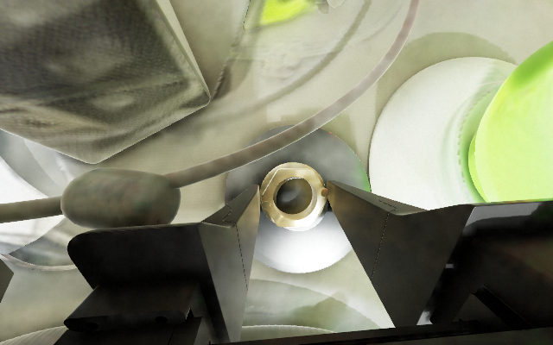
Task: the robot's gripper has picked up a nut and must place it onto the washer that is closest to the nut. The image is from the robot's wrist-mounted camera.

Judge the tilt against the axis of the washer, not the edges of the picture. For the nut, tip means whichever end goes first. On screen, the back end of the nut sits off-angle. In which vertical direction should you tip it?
Up
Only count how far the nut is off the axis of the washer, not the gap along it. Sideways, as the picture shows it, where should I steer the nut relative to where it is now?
Further right
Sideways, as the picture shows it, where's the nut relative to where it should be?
Too far left
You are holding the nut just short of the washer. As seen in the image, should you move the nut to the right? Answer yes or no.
Yes
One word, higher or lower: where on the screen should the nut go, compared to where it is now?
lower
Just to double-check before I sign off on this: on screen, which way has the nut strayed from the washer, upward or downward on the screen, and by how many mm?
Upward, 4 mm
